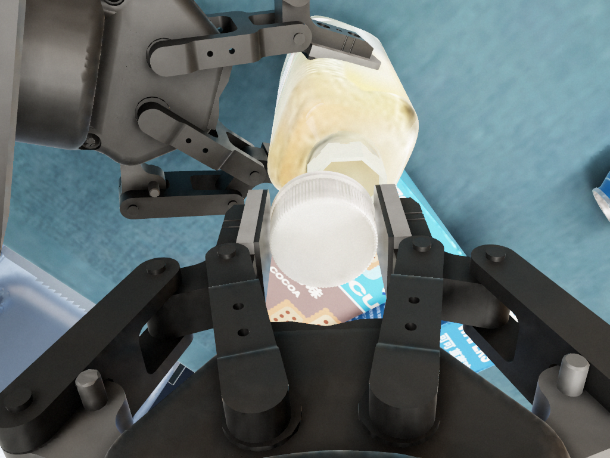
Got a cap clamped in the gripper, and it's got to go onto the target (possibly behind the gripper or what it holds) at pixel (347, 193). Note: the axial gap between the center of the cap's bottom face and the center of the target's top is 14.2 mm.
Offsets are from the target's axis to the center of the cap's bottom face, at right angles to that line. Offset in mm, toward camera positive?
-1 mm
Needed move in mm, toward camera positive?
1 mm
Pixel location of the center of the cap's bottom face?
(322, 218)
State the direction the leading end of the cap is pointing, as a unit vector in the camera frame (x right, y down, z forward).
[0.00, -0.52, 0.85]
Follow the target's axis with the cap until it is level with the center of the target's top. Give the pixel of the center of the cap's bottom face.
(321, 199)
